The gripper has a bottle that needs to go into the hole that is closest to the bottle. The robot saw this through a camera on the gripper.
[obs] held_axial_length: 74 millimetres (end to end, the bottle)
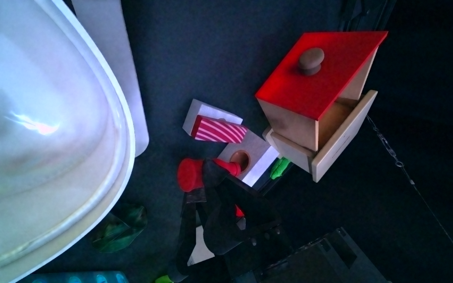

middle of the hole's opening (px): x=239, y=161
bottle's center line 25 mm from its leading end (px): x=221, y=170
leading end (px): x=235, y=169
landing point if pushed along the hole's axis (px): x=241, y=171
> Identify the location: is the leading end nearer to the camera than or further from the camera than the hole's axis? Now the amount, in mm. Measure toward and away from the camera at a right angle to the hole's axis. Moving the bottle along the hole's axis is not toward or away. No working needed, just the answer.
nearer, 8 mm
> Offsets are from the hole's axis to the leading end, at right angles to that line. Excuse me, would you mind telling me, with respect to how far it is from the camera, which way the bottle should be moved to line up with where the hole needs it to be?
Farther from the camera
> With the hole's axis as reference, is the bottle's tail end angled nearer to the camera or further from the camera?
further
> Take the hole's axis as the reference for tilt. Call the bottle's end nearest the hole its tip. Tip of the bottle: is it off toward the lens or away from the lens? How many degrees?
Toward the lens, 5°
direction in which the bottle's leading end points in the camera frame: [0.69, 0.08, 0.72]
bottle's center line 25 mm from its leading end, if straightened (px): x=224, y=165
